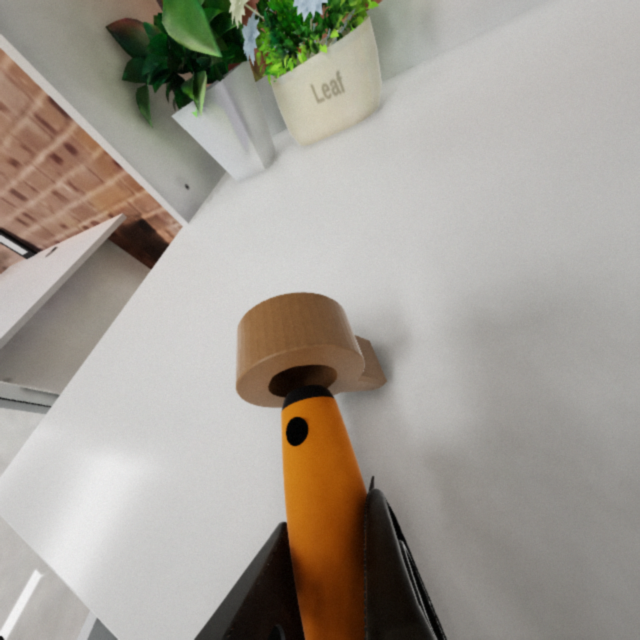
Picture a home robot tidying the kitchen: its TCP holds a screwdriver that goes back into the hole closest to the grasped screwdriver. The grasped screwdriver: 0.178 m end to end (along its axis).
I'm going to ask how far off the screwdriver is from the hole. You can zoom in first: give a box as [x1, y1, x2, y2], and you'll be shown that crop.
[160, 270, 530, 640]
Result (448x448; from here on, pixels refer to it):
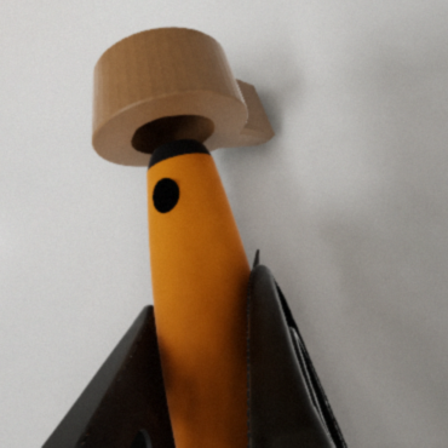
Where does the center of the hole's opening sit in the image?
(174, 136)
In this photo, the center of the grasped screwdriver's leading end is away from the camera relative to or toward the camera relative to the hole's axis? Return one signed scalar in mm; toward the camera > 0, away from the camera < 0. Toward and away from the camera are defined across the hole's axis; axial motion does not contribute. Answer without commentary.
-7.4
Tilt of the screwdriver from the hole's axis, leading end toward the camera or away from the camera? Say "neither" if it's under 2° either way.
neither
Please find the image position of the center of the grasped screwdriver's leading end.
(177, 149)
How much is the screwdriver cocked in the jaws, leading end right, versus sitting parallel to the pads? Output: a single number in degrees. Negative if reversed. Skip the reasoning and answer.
0
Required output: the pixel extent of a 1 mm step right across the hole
3.1
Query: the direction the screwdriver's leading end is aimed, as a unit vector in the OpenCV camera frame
[-0.22, -0.76, 0.61]
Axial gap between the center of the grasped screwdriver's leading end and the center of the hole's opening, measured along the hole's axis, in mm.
1.5 mm
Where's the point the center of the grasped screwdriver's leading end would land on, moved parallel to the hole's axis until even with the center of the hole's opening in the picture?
(176, 145)
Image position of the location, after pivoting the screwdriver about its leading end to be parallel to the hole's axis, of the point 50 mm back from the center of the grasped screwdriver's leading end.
(215, 356)
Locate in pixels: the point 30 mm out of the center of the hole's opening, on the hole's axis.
(194, 244)
